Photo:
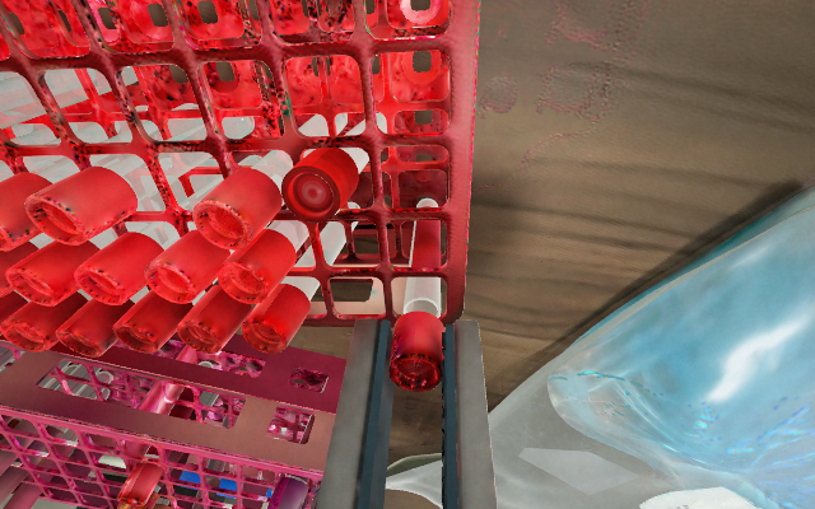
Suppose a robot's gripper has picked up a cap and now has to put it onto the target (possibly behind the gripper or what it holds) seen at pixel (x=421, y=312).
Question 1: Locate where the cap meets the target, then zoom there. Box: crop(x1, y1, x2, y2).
crop(340, 260, 470, 390)
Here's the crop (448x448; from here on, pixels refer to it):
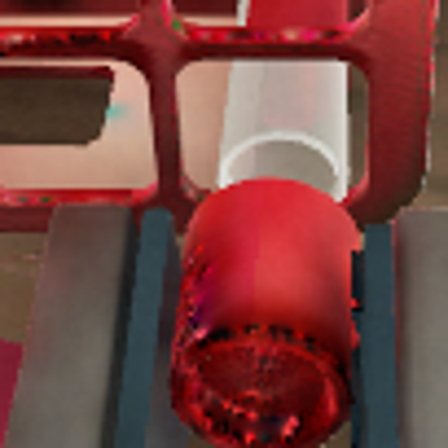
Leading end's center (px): [273, 241]
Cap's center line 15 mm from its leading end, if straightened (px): [264, 389]
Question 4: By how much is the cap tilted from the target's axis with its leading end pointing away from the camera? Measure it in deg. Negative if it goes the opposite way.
1.4
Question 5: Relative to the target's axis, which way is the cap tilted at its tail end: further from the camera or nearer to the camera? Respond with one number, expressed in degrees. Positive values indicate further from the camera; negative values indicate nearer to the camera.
-1.4
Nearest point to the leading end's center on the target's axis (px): [280, 222]
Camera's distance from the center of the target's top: 10.6 cm
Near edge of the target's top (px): [285, 130]
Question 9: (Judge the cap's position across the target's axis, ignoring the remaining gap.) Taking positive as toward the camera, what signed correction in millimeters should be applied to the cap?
+2.2 mm
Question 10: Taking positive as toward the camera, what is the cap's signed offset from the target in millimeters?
-2.2 mm
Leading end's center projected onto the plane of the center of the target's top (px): [275, 200]
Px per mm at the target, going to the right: 11.7
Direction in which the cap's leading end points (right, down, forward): [0.08, -0.53, 0.85]
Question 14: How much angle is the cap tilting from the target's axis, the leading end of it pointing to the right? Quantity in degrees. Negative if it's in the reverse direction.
0.9
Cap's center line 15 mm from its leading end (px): [261, 385]
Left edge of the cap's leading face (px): [186, 234]
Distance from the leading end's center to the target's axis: 2.3 mm
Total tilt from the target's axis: 1.7°
